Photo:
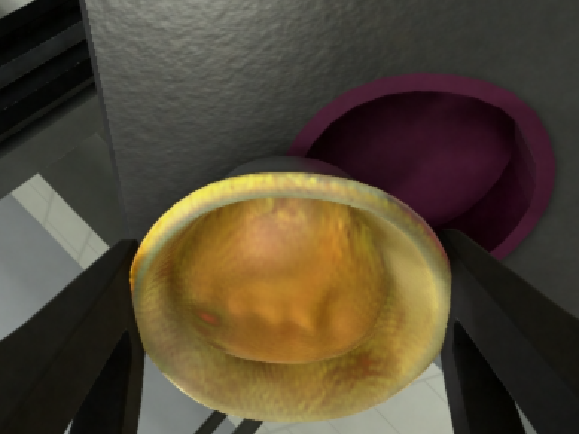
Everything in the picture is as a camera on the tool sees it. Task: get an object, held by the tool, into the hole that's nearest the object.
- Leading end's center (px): [285, 226]
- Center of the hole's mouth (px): [411, 196]
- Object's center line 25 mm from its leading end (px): [290, 322]
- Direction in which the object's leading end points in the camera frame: [-0.02, -0.56, 0.83]
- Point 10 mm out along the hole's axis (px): [420, 233]
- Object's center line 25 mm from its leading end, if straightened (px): [288, 333]
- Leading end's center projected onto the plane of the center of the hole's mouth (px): [285, 213]
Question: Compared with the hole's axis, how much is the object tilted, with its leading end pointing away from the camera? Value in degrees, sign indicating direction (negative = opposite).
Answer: 5.1
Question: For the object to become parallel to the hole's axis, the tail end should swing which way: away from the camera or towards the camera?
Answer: Away
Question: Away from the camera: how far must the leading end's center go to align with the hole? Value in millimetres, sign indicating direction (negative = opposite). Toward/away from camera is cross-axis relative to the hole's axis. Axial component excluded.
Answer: -0.2
